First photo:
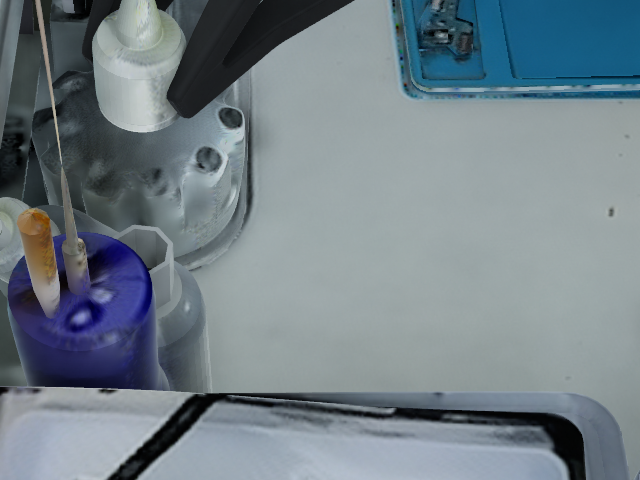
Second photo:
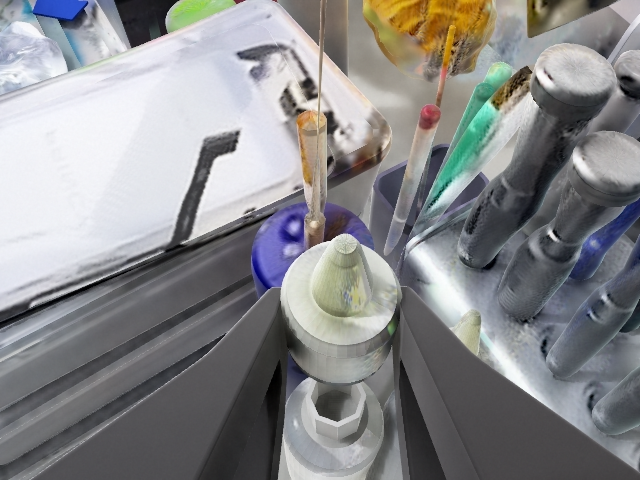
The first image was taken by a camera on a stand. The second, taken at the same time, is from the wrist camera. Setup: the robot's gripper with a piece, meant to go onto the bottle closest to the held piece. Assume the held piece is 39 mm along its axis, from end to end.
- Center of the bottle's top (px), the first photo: x=141, y=250
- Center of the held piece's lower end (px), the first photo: x=142, y=98
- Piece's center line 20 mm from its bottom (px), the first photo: x=141, y=40
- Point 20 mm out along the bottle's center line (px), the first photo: x=138, y=205
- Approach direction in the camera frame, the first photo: [-0.07, 0.60, 0.80]
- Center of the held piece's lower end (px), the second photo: x=337, y=333
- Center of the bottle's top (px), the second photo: x=335, y=396
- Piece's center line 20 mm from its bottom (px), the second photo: x=338, y=293
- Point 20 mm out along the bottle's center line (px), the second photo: x=336, y=375
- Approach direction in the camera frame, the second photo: [0.01, 0.52, 0.86]
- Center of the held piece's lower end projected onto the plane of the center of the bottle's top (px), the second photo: x=335, y=408
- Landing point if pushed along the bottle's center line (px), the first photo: x=149, y=241

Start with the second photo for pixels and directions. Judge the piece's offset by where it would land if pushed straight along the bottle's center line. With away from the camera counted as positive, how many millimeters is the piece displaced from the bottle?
-4 mm

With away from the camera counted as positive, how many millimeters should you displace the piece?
4 mm

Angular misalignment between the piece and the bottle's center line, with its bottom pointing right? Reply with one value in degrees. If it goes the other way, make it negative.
0.0

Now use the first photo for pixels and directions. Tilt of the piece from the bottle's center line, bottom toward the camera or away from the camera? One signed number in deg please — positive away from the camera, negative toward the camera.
-0.7

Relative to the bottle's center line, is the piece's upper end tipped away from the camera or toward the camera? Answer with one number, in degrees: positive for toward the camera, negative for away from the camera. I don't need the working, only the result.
-0.7

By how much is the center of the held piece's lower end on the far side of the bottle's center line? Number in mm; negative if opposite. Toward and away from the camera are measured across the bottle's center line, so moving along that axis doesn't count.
+3

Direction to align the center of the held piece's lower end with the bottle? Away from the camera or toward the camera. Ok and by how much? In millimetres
3 mm toward
